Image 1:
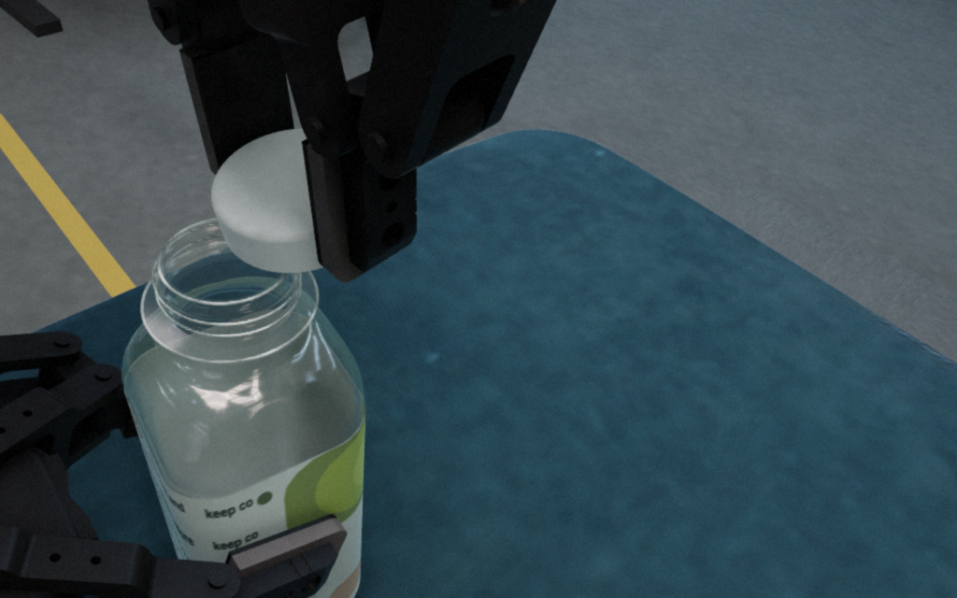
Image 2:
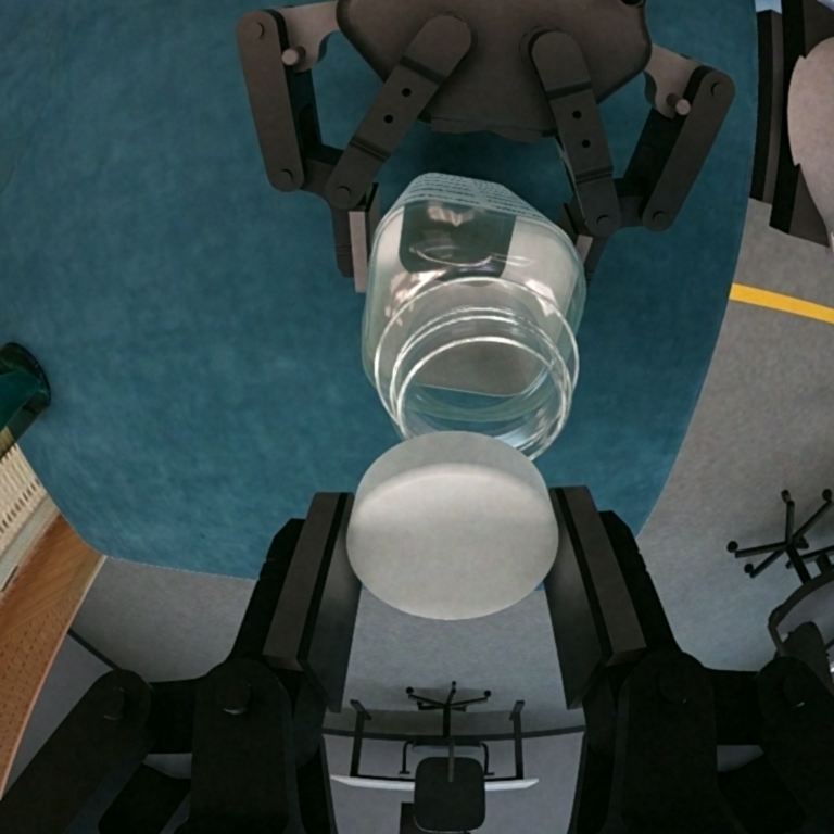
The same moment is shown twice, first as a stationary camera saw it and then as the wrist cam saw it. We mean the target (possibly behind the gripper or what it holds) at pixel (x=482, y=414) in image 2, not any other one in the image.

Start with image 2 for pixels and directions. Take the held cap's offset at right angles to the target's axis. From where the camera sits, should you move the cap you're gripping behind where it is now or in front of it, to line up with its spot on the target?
In front
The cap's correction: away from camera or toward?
Toward the camera.
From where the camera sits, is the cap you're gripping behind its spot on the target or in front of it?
Behind
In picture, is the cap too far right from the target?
No
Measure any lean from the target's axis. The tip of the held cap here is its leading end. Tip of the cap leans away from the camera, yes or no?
Yes
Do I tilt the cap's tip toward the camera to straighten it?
Yes.
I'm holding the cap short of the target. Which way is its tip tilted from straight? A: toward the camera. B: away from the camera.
B
